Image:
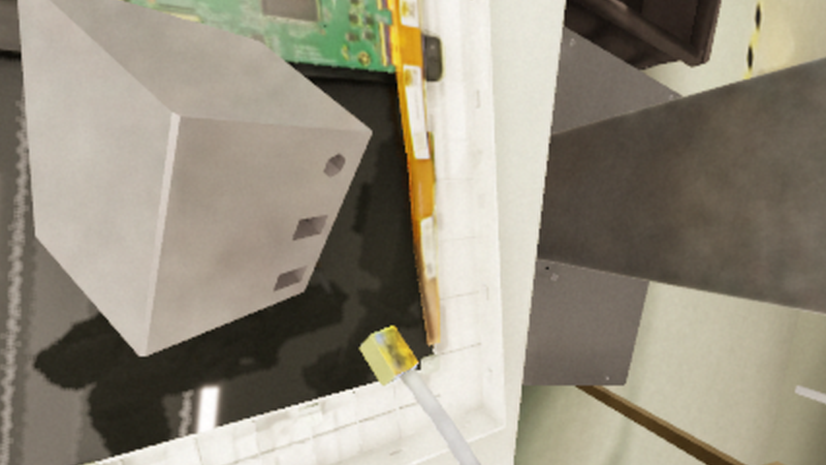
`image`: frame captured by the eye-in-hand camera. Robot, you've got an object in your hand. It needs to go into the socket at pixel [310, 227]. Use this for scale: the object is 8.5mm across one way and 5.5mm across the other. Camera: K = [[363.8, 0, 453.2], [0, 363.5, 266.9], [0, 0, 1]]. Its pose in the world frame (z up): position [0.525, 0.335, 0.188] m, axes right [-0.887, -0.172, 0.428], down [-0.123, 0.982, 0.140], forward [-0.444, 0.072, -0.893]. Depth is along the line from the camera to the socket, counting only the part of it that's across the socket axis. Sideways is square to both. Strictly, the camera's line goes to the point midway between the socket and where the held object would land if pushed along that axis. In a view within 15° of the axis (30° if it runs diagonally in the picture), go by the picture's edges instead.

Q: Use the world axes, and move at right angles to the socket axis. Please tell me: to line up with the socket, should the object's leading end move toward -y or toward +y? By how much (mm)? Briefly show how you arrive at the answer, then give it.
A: Move toward the bottom of the picture ≈ -8.5 mm, along [0.60, 0.80, 0.02]
Move away from the viewer ≈ -1.8 mm, along [-0.45, 0.36, -0.82]
y: -8.5 × 0.8 + -1.8 × 0.36 = -7.4 mm
So: 7.4 mm -y

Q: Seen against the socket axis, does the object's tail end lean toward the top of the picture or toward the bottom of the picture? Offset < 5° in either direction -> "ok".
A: Down

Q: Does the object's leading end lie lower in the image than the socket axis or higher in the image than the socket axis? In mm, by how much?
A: 8.5 mm lower

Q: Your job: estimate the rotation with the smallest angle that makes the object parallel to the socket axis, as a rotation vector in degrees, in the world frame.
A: [6, -6, 11]

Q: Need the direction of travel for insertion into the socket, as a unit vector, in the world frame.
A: [0.66, -0.48, -0.58]

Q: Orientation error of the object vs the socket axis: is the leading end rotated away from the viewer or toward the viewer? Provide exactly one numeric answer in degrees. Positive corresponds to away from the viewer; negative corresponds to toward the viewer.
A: 1

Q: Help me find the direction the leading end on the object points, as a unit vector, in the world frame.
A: [0.49, -0.65, -0.58]

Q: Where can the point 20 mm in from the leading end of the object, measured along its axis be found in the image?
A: [421, 406]

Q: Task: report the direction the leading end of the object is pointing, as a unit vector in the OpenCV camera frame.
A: [-0.57, -0.78, 0.25]

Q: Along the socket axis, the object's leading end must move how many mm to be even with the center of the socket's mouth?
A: 32.4 mm

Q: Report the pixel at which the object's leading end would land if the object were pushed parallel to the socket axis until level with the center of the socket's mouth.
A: [288, 252]

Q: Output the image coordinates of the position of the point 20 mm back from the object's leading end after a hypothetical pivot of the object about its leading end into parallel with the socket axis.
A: [437, 392]
